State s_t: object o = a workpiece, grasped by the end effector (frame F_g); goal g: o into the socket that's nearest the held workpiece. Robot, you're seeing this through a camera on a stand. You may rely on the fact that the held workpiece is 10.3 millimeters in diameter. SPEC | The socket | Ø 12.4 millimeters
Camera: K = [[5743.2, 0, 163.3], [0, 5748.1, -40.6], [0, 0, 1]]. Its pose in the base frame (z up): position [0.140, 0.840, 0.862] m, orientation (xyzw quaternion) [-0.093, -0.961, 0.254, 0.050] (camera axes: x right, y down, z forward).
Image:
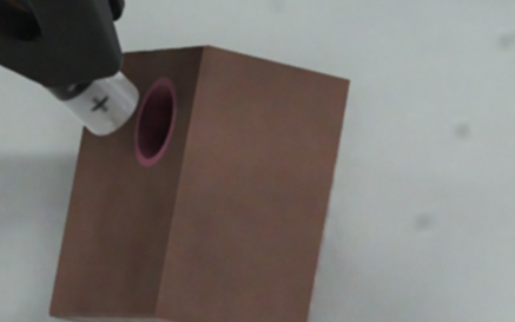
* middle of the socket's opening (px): (155, 121)
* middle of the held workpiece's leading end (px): (118, 113)
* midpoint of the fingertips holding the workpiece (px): (89, 48)
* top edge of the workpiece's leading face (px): (135, 88)
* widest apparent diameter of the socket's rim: 76 px
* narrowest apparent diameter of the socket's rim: 31 px
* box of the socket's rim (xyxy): [137, 84, 173, 158]
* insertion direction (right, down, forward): [0.88, 0.22, 0.41]
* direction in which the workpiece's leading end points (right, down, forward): [0.62, 0.60, 0.51]
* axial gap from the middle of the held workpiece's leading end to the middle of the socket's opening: 6.9 mm
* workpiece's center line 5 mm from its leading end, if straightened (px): (91, 107)
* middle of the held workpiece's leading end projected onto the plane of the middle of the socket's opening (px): (155, 122)

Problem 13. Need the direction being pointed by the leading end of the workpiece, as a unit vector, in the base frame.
[-0.59, 0.40, -0.71]

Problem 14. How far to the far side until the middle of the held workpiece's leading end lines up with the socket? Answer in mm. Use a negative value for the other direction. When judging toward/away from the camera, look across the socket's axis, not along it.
0.2

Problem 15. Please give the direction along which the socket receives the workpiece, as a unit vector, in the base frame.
[-0.89, 0.17, -0.42]

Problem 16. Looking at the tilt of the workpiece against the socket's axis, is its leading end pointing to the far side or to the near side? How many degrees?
far side, 11 degrees

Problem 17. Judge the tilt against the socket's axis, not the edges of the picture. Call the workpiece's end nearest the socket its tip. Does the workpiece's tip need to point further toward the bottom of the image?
No

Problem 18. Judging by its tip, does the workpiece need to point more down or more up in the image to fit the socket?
up
